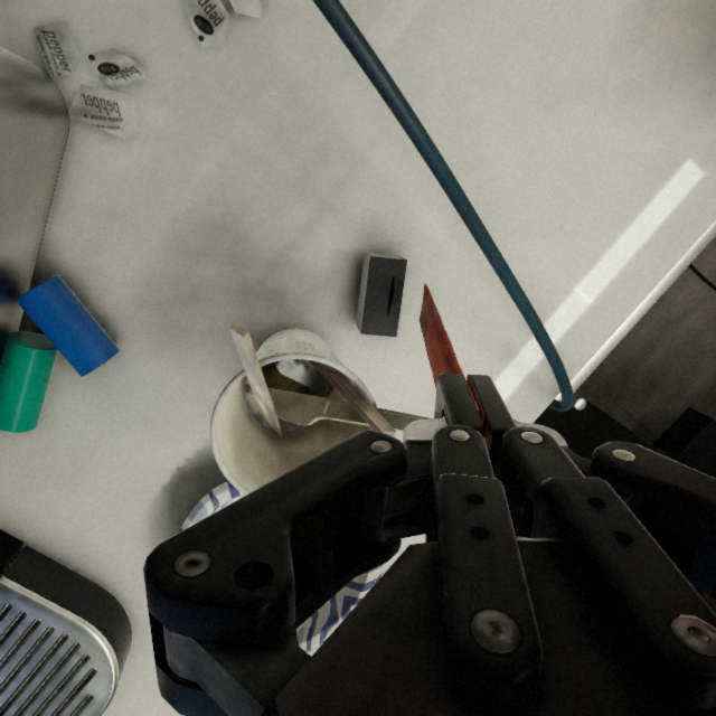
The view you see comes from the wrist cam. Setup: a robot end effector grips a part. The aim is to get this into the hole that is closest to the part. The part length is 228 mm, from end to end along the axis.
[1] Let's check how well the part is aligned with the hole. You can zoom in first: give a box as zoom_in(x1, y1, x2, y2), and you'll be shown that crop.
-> zoom_in(370, 240, 500, 370)
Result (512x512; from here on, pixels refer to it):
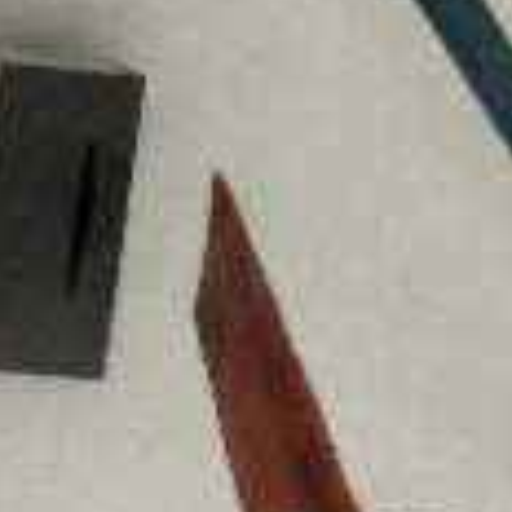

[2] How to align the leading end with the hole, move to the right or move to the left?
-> left

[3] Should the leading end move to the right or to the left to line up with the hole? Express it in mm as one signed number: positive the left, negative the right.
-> 20

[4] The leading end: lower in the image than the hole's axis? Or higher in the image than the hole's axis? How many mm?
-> lower, 3 mm

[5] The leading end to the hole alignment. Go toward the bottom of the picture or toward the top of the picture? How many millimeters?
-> up, 3 mm

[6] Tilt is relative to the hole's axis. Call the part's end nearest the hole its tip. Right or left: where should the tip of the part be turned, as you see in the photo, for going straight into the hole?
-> left

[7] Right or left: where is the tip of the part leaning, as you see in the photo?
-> right

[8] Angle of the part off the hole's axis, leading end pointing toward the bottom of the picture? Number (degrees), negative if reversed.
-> 0.7
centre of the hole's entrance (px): (82, 222)
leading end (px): (205, 242)
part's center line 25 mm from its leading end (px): (214, 270)
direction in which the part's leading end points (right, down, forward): [0.06, -0.27, 0.96]
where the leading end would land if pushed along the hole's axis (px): (201, 239)
